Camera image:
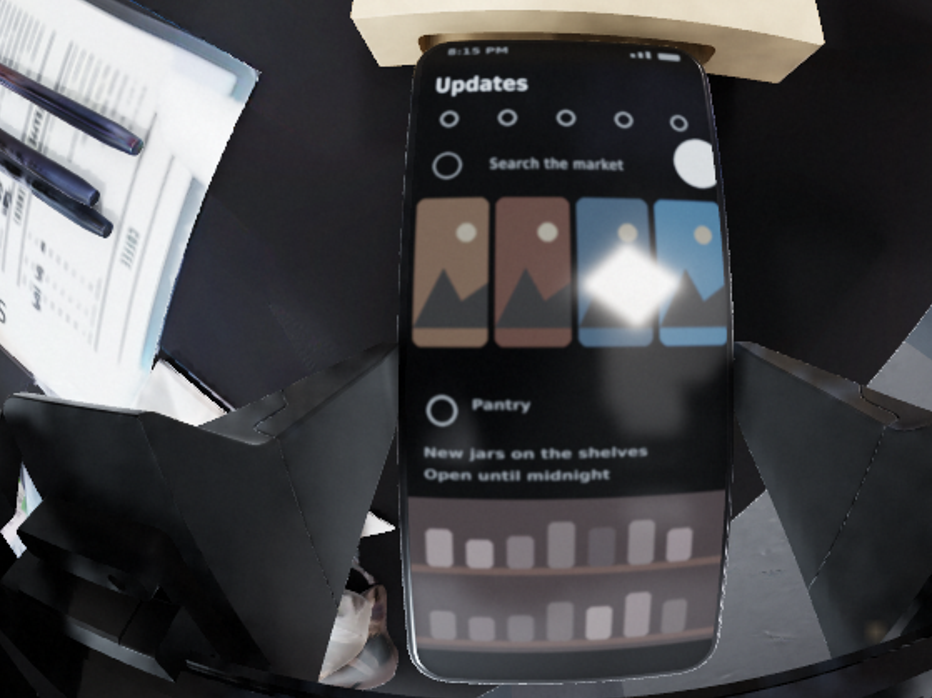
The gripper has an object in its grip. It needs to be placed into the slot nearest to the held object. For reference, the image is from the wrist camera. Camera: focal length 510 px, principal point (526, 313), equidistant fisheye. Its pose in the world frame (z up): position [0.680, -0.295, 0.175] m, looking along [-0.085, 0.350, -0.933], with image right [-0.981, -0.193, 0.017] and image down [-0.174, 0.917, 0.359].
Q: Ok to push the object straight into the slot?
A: Not yet. Tilt the object's back end 7 deg away from the camera, pivoting on its leading end. Shift the object 1.9 mm right and 2.2 mm away from the camera. Then guide it straight in.
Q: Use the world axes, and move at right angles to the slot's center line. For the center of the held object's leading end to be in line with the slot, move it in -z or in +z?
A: -z
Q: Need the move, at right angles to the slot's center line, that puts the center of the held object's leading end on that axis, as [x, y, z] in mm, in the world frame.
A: [-2.2, 0.3, -1.9]
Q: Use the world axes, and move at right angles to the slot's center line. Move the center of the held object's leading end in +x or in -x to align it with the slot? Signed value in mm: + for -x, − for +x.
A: +2.2
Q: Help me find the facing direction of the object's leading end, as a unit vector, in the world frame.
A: [0.17, -0.87, -0.46]
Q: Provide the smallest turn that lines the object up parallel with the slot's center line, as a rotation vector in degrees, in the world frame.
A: [-7, -1, 0]
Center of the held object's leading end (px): (561, 45)
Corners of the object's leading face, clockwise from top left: (432, 38), (688, 44), (680, 60), (436, 55)
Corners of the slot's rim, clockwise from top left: (414, 35), (719, 46), (704, 66), (423, 57)
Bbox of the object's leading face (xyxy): [432, 38, 688, 60]
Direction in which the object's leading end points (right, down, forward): [0.00, -0.99, 0.11]
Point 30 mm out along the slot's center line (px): (571, 148)
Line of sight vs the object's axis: 54 deg
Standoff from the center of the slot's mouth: 1.3 mm
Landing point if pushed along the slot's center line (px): (561, 41)
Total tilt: 7 deg
